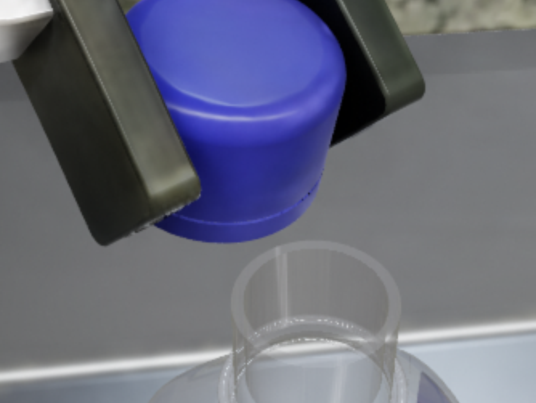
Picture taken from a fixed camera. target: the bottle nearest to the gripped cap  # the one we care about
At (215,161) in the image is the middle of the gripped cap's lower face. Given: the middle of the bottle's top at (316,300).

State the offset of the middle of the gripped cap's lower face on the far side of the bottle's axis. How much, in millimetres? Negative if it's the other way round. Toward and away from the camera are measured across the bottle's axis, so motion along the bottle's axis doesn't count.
7

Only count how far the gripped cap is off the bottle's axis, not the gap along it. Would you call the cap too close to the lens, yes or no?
No

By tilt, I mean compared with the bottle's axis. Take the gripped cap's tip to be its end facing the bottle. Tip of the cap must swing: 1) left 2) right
2

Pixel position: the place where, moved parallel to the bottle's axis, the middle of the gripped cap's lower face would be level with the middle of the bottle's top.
(219,266)

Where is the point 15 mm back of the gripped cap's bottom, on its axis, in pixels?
(226,82)

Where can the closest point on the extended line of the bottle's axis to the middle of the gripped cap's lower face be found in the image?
(321,195)

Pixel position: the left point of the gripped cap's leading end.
(106,151)

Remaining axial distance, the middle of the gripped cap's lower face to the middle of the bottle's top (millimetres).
21 mm

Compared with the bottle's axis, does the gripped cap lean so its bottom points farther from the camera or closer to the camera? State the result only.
Farther

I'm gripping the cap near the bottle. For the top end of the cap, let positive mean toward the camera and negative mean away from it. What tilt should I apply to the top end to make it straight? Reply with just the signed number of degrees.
-5

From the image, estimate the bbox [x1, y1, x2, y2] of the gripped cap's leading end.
[106, 88, 320, 244]
